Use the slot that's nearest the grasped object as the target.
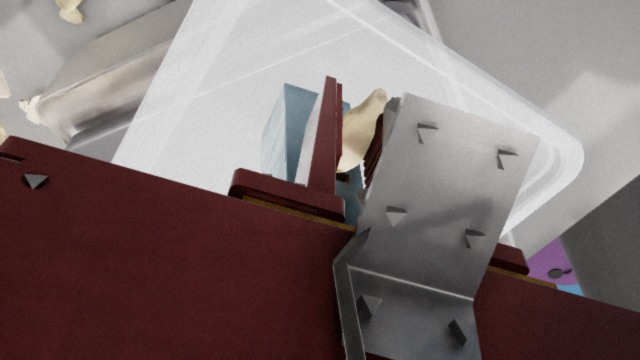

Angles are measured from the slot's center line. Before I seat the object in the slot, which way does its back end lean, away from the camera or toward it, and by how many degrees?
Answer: Away from the camera, by 8 degrees.
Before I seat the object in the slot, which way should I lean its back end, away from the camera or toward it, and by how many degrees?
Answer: Toward the camera, by 8 degrees.
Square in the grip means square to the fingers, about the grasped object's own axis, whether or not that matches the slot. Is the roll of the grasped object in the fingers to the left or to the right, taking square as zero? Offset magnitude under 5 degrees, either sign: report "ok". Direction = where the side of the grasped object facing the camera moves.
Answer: Right
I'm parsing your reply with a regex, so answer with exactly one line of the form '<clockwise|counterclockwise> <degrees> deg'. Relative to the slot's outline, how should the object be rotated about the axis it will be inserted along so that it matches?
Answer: clockwise 5 deg
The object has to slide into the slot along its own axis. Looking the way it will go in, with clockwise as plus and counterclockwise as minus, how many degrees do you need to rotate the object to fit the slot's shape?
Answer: +5°
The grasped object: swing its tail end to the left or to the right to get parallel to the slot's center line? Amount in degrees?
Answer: 1 degree left
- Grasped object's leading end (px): [334, 169]
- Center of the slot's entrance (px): [326, 172]
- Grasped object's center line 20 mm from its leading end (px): [360, 126]
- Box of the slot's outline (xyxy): [303, 162, 350, 183]
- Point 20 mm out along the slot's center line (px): [350, 131]
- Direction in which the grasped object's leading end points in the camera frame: [-0.45, 0.74, 0.50]
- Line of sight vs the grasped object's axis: 62 degrees
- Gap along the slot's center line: 2 mm
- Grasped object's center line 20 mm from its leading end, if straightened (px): [357, 128]
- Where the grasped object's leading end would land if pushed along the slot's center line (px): [332, 173]
